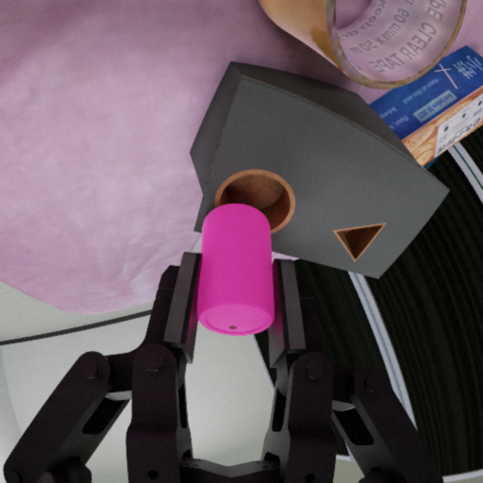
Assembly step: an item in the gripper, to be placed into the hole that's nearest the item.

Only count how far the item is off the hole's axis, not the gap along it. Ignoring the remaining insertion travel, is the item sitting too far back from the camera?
Yes.
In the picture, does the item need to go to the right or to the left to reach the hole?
It needs to go to the right.
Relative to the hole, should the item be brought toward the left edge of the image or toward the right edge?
It should be brought toward the right edge.
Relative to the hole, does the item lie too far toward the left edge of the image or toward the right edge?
It lies too far toward the left edge.
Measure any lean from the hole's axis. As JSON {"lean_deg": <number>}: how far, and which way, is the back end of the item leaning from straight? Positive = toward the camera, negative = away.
{"lean_deg": -4.6}
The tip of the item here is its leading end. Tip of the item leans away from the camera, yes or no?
No
